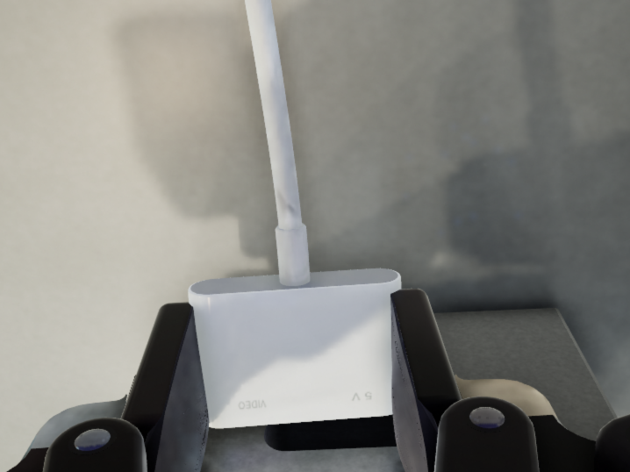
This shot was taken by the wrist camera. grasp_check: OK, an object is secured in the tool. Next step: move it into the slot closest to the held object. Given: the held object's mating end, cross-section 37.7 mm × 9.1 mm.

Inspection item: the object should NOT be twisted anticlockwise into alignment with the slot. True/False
True

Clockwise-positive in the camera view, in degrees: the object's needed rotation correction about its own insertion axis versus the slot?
4°

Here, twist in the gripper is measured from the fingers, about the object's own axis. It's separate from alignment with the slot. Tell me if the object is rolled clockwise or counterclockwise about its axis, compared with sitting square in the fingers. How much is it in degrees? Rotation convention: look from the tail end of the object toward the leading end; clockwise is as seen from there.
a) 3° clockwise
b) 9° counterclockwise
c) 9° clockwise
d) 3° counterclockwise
d

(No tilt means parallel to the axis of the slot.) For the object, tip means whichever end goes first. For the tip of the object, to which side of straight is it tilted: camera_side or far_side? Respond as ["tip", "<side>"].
["tip", "camera_side"]

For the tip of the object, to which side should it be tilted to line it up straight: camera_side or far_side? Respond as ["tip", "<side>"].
["tip", "far_side"]

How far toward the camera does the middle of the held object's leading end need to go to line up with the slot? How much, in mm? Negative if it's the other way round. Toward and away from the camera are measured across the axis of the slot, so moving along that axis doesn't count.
0.0

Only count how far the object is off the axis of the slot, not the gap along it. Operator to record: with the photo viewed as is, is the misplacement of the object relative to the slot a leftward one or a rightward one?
Leftward

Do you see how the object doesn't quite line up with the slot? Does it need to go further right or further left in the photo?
It needs to go further right.

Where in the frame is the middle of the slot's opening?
[365, 429]

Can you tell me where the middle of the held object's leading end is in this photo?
[302, 411]

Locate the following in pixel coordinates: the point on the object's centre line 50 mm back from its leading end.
[287, 146]

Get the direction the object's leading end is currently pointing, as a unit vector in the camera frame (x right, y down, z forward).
[0.04, 0.96, 0.29]

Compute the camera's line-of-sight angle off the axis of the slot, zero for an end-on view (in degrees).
49°

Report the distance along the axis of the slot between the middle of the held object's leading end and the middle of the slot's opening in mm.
5.0 mm

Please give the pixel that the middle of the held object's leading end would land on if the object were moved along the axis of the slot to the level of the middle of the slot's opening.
[303, 432]

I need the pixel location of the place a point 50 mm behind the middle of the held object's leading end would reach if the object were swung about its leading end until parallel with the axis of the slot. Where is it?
[284, 159]
